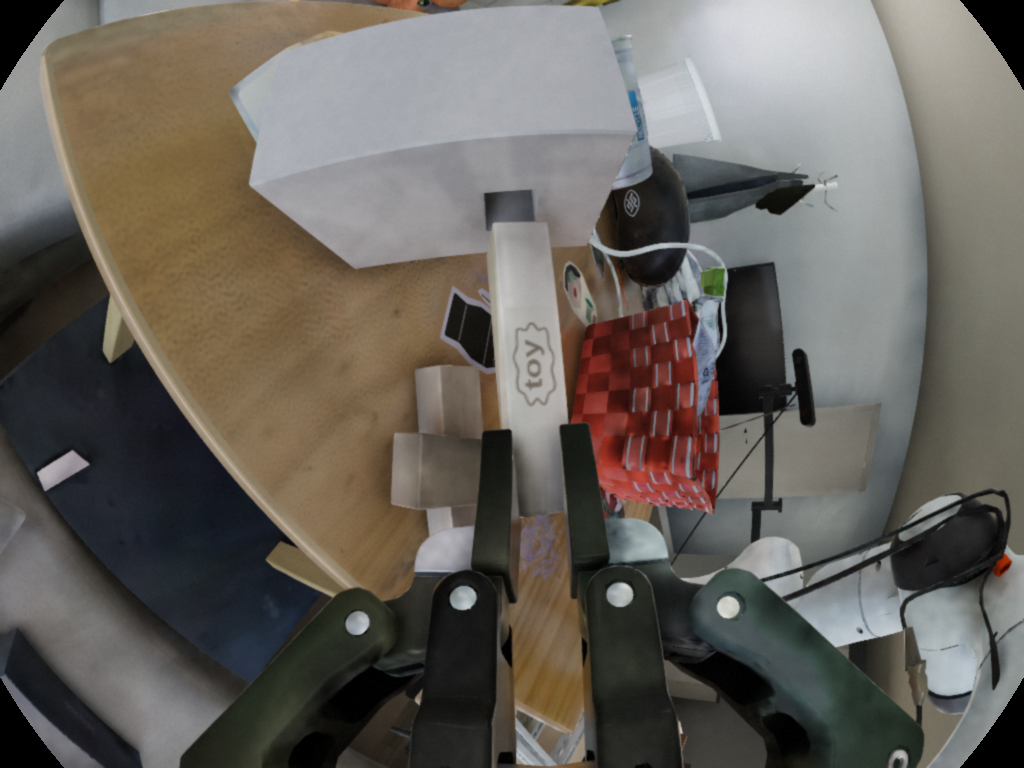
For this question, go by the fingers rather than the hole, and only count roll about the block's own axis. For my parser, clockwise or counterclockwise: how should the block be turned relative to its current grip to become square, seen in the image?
counterclockwise
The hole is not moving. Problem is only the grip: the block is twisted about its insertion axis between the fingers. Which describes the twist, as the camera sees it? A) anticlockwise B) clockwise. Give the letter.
B
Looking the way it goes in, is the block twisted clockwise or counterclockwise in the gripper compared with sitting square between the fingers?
It's twisted clockwise in the gripper.
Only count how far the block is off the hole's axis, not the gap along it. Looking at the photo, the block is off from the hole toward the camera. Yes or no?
No
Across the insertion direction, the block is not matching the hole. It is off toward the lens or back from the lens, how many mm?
Back from the lens, 3.1 mm.
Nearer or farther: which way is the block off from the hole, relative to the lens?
Farther
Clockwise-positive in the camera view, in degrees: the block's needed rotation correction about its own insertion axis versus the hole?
-8°
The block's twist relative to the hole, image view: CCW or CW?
CW
